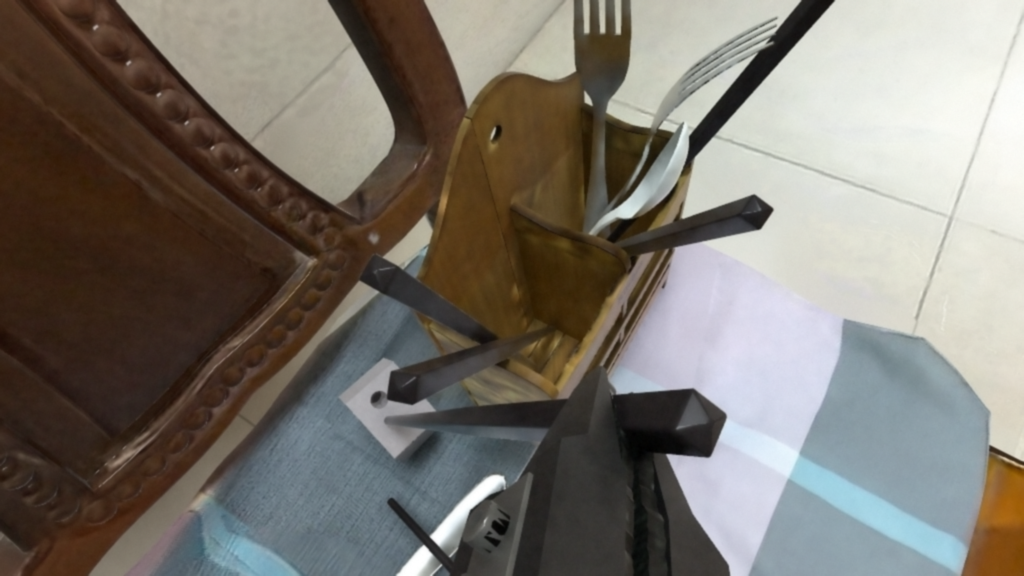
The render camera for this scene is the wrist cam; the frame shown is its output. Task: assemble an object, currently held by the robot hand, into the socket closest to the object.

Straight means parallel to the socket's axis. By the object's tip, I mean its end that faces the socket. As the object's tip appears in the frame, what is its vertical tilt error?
Tip tilted down
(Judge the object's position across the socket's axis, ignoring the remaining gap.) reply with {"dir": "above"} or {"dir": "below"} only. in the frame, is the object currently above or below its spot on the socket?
{"dir": "below"}
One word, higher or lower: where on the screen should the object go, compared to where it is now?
higher
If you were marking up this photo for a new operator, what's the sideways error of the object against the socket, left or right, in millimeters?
Right, 3.8 mm
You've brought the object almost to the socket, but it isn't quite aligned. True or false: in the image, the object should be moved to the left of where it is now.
True
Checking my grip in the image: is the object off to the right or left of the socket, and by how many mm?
Right, 3.8 mm
